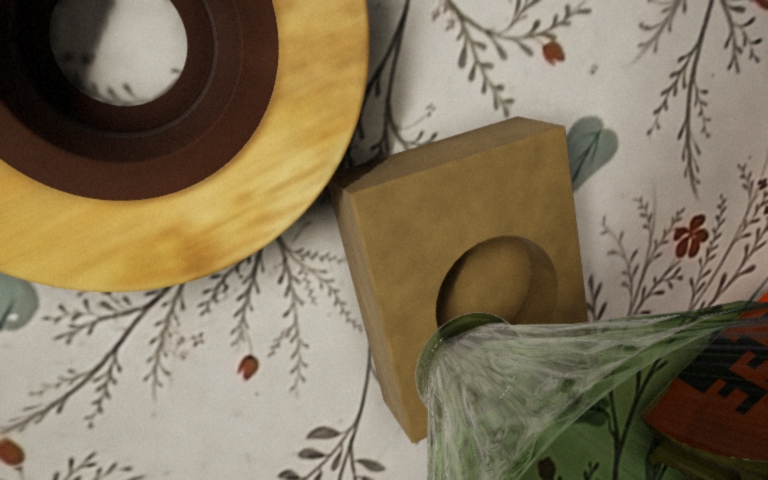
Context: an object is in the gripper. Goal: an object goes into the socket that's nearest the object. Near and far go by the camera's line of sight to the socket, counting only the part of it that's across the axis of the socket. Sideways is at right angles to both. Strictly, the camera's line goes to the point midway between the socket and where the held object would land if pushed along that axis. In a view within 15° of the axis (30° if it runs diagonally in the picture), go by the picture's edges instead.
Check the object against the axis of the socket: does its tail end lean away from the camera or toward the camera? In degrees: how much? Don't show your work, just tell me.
Toward, 0.4°
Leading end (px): (468, 365)
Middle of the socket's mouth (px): (498, 301)
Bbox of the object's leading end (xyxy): [414, 311, 519, 417]
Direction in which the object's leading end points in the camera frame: [-0.33, -0.27, 0.91]
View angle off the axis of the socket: 36.5°
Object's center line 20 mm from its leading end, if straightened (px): (507, 405)
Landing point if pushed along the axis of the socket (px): (459, 356)
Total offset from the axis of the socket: 17.8 mm
